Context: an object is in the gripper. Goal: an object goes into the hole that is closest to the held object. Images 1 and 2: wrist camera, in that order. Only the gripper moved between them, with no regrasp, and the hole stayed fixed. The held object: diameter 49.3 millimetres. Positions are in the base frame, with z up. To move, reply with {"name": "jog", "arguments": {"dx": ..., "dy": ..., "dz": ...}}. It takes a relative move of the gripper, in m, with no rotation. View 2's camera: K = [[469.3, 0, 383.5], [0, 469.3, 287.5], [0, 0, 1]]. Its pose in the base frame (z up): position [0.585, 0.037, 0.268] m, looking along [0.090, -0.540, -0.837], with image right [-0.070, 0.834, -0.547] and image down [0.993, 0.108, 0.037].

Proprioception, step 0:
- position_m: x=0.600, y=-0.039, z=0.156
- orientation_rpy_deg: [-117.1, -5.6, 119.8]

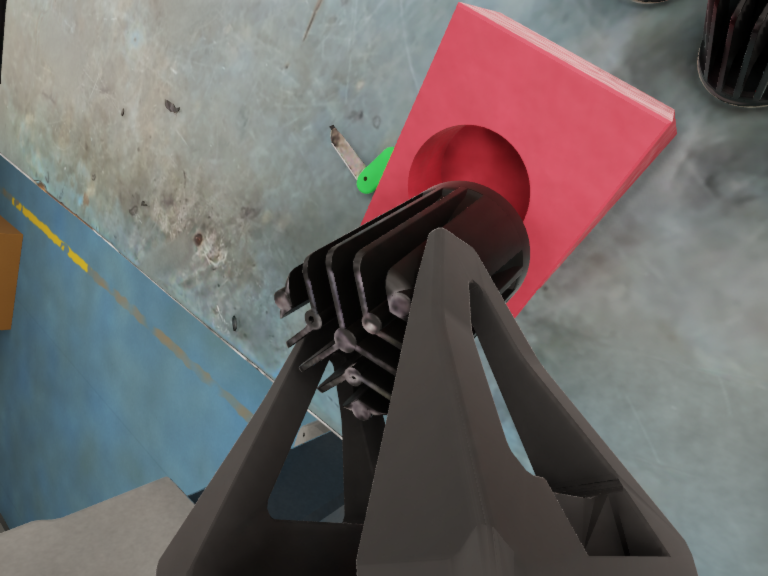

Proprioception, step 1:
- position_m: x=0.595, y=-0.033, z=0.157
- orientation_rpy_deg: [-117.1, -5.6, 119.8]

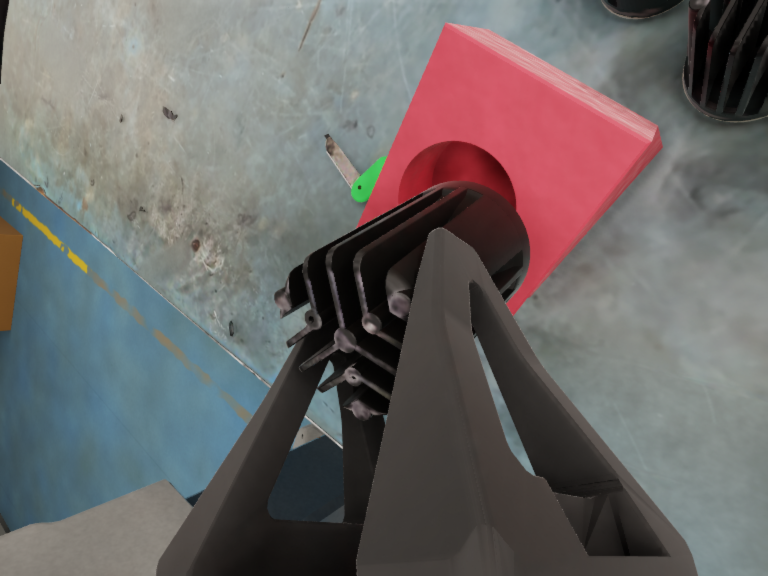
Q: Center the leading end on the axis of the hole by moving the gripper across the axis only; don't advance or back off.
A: {"name": "jog", "arguments": {"dx": -0.008, "dy": -0.015, "dz": 0.003}}
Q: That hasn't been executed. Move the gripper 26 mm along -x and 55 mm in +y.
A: {"name": "jog", "arguments": {"dx": -0.026, "dy": 0.055, "dz": 0.000}}
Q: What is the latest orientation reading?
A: [-117.1, -5.6, 119.8]
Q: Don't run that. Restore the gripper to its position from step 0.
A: {"name": "jog", "arguments": {"dx": 0.005, "dy": -0.006, "dz": -0.001}}
